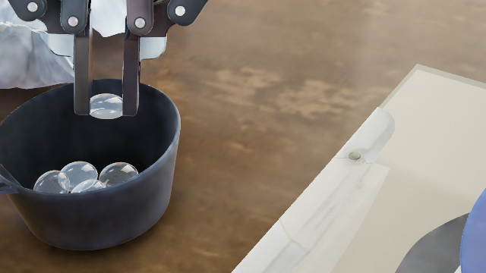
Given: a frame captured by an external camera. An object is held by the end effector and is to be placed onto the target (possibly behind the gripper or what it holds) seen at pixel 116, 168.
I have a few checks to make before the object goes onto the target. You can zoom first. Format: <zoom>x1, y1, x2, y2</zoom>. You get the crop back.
<zoom>60, 90, 170, 200</zoom>
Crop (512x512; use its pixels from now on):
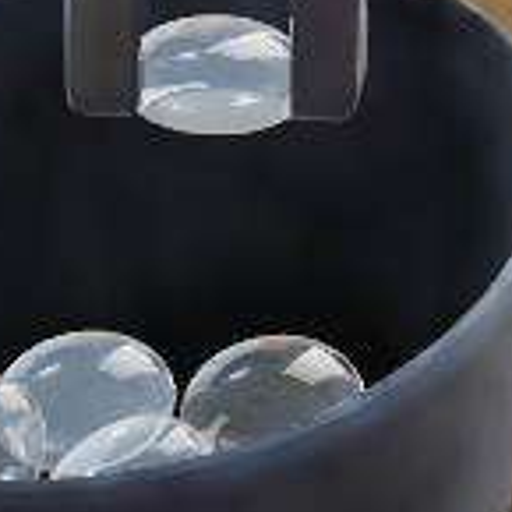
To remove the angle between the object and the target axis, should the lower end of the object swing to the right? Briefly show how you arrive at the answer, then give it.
Lower end at [215, 110]
10 mm back along its center line: [216, 16]
If it were straight, that would be at [199, 29]
The difference has a component of 19.3 px to the right
At about 10.07 px/mm, that's 19.3 / 10.07 = 1.9 mm
Its tail end leans asin(1.9 / 10) = 11° that way, so its lower end points to the left
So: Yes
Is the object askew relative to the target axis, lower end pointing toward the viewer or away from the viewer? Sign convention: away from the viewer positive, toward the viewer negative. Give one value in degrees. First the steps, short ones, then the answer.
If it were straight, the object would be seen about 55° from end-on
It's seen about 70° from end-on
Its tail end leans 70 - 55 = 15° away from the viewer, so its lower end points toward the viewer
So: -15
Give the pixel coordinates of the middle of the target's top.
[264, 364]
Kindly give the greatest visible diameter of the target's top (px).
111 px
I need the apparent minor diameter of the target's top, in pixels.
66 px
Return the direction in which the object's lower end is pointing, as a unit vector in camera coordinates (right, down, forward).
[-0.04, 0.93, 0.36]
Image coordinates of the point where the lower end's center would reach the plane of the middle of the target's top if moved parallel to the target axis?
[266, 365]
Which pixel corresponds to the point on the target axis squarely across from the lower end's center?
[213, 109]
